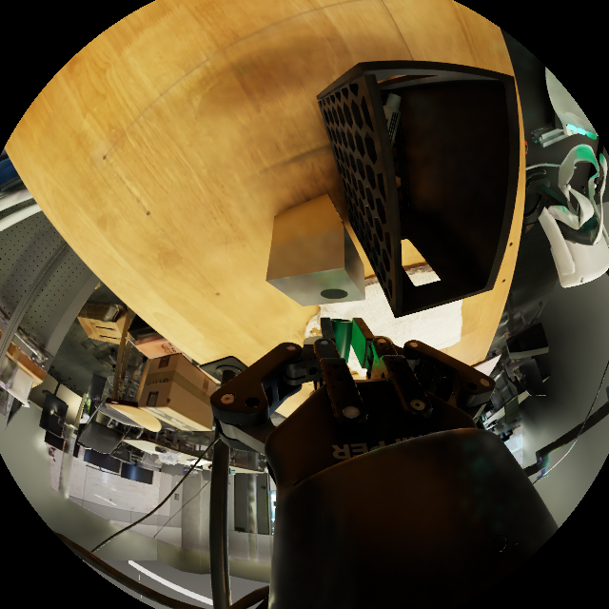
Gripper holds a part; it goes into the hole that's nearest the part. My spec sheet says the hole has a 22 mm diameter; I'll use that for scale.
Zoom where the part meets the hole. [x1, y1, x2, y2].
[290, 260, 390, 360]
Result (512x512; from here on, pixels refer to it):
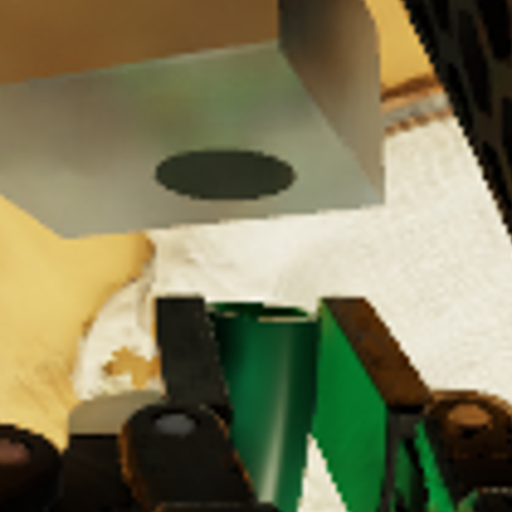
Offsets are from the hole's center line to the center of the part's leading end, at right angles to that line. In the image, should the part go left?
Yes
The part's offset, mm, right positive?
6 mm
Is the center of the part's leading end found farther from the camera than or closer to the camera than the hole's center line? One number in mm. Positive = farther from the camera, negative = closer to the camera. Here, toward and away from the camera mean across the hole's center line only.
-5
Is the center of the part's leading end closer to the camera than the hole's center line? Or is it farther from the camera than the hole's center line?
Closer
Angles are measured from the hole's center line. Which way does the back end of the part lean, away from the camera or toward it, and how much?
Away from the camera, 23.4 degrees.
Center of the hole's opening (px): (225, 176)
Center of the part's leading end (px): (260, 310)
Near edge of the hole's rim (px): (224, 148)
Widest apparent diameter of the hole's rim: 141 px
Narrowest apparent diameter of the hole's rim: 52 px
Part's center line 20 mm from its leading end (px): (248, 444)
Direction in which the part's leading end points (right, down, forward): [0.07, -0.99, -0.08]
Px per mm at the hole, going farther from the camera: 2.4
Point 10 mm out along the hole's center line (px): (223, 237)
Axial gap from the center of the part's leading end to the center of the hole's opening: 23 mm
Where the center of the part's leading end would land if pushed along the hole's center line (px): (262, 164)
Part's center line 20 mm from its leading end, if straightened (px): (257, 447)
